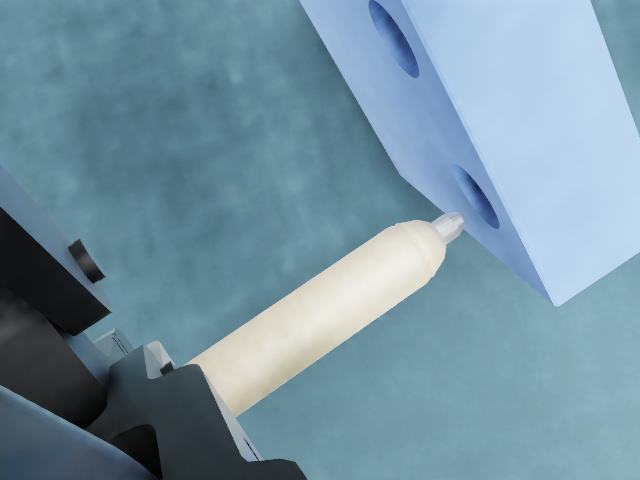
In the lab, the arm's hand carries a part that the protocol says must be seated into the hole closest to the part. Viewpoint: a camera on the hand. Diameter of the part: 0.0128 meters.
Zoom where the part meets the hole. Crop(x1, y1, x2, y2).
crop(230, 120, 550, 440)
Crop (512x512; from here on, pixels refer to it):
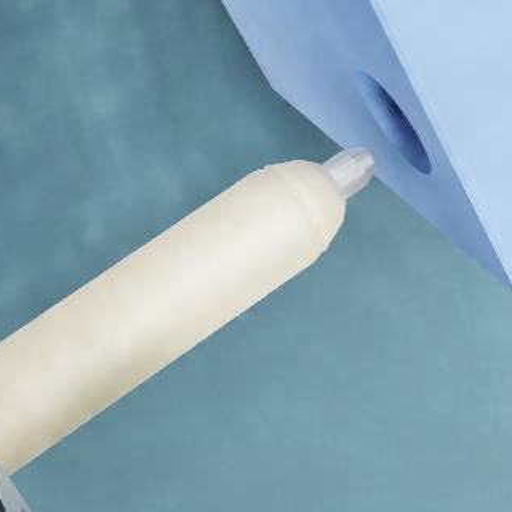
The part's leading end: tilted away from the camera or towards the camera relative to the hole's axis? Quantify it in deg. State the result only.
Away, 11°
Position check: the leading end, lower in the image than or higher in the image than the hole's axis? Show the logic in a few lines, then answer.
Leading end at [369, 157], hole at [392, 122]
Gap along the axis ≈ 4.7 mm
Pushed straight in, it lands at [402, 135]
Its miss has a component of 16.1 px down in the image
Scale that way ≈ 8.33 px/mm
Offset = 16.1 / 8.33 = 1.9 mm
Answer: Lower
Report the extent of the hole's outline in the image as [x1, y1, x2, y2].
[355, 69, 431, 174]
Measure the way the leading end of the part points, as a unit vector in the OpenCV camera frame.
[0.82, -0.54, 0.19]
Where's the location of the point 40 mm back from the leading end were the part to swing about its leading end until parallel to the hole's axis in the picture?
[94, 342]
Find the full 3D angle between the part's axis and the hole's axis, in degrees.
11°
